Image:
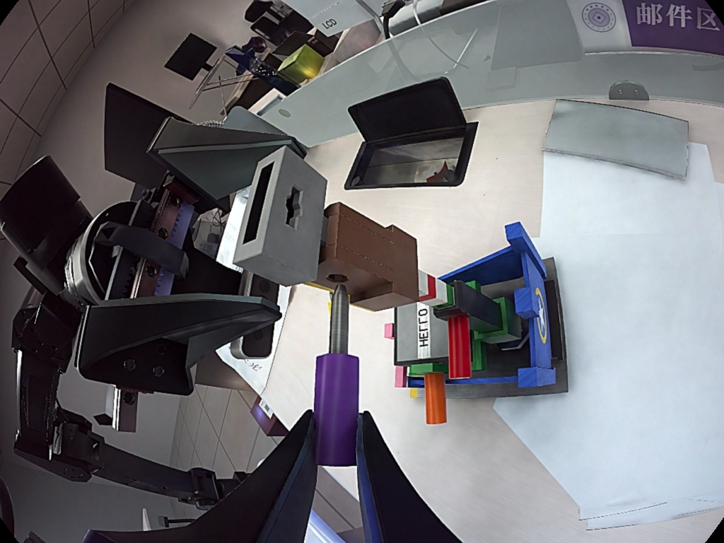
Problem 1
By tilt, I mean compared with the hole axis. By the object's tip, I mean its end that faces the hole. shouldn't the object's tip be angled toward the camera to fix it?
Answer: yes
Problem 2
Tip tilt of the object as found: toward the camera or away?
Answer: As found, the tip is tilted 9° away from the camera.
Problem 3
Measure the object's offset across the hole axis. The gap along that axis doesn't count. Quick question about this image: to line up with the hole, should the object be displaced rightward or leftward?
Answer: It should be displaced leftward.
